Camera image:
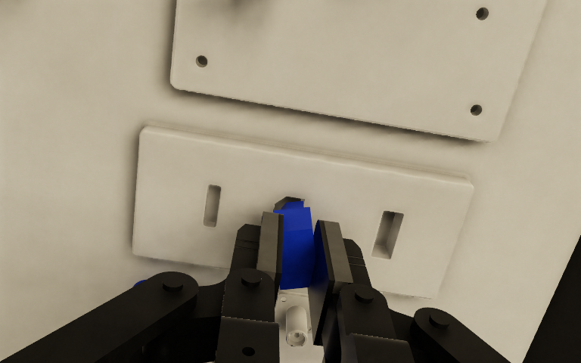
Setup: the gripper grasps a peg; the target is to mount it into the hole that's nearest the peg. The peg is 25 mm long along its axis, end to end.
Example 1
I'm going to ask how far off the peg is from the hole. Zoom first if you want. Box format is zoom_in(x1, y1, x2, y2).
zoom_in(240, 180, 340, 280)
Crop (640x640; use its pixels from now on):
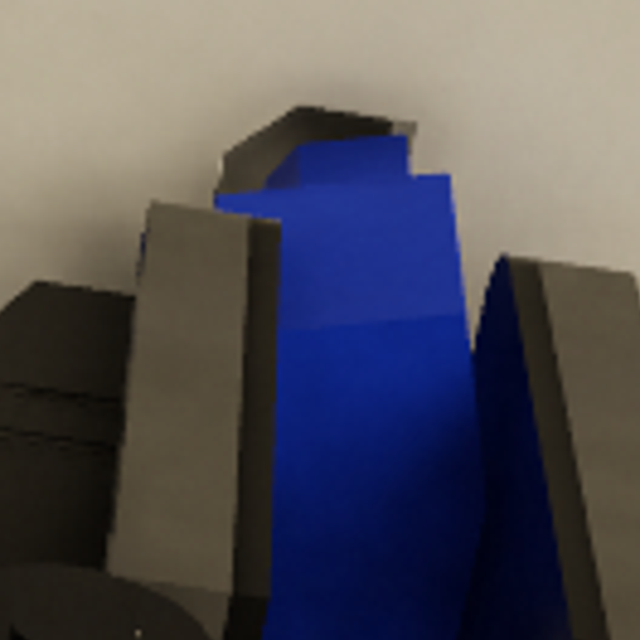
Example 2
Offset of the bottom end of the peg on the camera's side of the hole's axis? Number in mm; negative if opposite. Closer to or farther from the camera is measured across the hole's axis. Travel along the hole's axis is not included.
-0.5
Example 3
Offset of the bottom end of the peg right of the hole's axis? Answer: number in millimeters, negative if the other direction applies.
+2.9
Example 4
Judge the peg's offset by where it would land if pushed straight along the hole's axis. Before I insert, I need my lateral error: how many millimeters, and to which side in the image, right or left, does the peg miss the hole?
2.9 mm, right
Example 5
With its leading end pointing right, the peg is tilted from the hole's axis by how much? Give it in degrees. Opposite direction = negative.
-1
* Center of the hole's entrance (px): [295, 258]
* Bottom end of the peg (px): [348, 274]
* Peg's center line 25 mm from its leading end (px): [360, 509]
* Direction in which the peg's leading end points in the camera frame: [-0.02, -0.39, 0.92]
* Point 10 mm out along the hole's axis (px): [295, 346]
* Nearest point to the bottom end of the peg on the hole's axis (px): [295, 267]
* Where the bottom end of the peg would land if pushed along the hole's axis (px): [348, 265]
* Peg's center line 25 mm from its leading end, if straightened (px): [354, 515]
